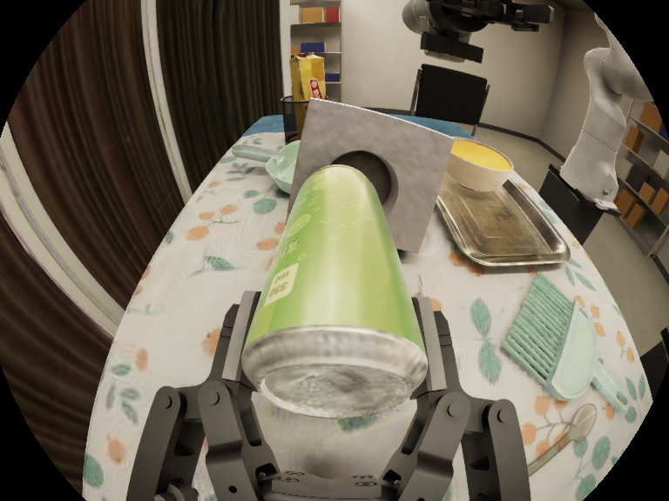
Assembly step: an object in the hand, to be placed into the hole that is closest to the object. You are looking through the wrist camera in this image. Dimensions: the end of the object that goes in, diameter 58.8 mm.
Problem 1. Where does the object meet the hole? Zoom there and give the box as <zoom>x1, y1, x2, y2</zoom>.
<zoom>150, 60, 490, 400</zoom>
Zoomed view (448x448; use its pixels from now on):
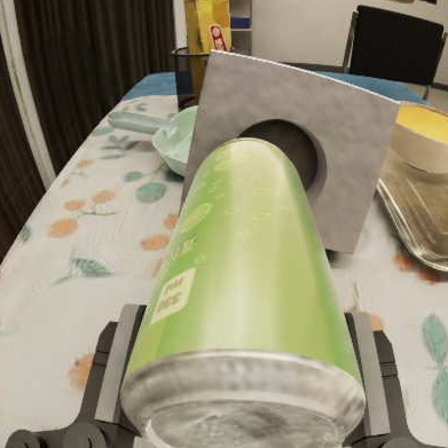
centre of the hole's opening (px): (277, 170)
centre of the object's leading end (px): (247, 184)
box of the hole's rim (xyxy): [225, 119, 327, 218]
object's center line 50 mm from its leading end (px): (245, 229)
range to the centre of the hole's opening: 18.9 cm
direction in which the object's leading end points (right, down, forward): [0.03, -0.57, 0.82]

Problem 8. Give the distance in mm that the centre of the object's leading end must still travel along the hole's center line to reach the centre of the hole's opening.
Can't tell exactly when looking along the axis: roughly 0 to 14 mm. A look from the side would settle it.
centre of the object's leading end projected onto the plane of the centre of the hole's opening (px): (247, 182)
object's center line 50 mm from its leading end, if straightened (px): (247, 209)

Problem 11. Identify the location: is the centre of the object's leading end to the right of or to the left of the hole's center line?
left

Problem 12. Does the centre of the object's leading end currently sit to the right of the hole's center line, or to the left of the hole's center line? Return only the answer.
left

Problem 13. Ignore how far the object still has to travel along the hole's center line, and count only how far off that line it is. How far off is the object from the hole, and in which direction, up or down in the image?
7.5 mm down

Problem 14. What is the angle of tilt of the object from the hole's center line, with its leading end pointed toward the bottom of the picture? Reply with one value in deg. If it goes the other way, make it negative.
-10

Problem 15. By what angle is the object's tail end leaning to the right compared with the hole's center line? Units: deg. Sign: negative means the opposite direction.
-1

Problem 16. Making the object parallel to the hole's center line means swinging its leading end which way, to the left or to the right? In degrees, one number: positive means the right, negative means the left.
-1
